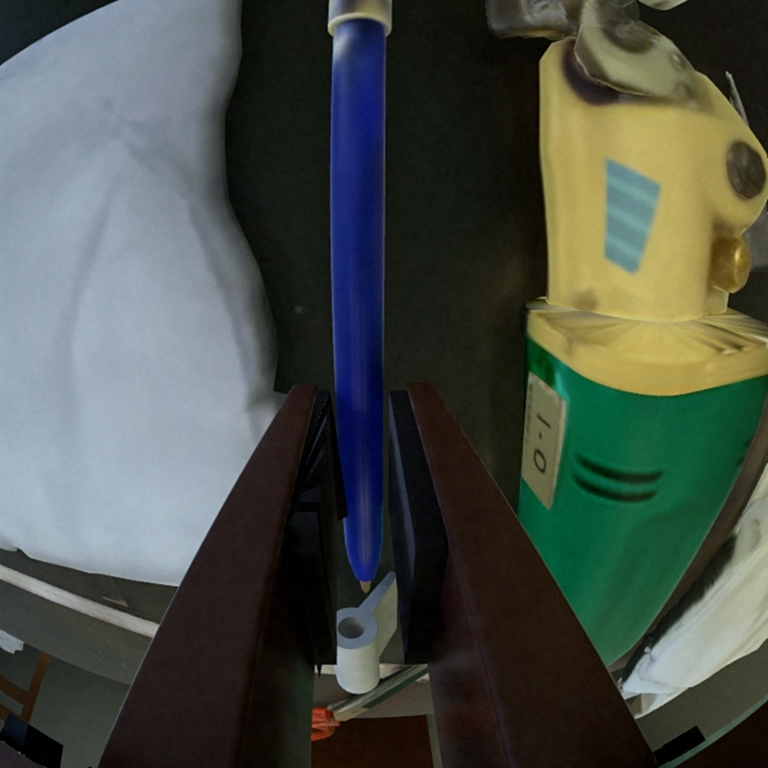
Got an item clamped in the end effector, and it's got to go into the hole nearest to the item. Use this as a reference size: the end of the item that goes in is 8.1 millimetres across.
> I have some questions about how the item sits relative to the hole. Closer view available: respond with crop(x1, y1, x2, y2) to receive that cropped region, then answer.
crop(270, 530, 470, 730)
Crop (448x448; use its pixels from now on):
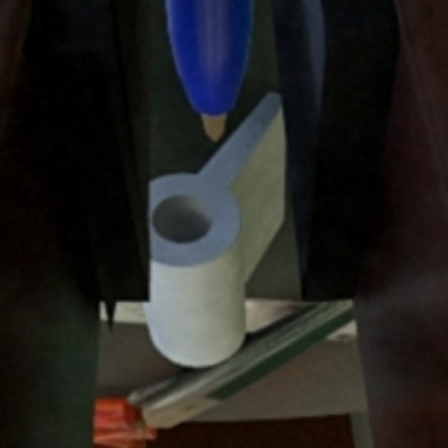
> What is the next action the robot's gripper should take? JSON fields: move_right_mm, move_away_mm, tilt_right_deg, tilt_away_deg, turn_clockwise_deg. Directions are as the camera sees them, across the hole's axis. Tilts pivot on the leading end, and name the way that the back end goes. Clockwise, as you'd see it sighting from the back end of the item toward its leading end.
{"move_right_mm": -5.1, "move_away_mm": 8.9, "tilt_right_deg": -1, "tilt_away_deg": 0, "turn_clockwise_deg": 0}
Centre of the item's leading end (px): (215, 141)
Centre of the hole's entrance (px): (182, 218)
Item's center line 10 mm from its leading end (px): (212, 87)
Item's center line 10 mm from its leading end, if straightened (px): (211, 87)
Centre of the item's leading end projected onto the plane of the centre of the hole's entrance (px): (224, 266)
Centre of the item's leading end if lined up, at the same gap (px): (165, 87)
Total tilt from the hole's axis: 1°
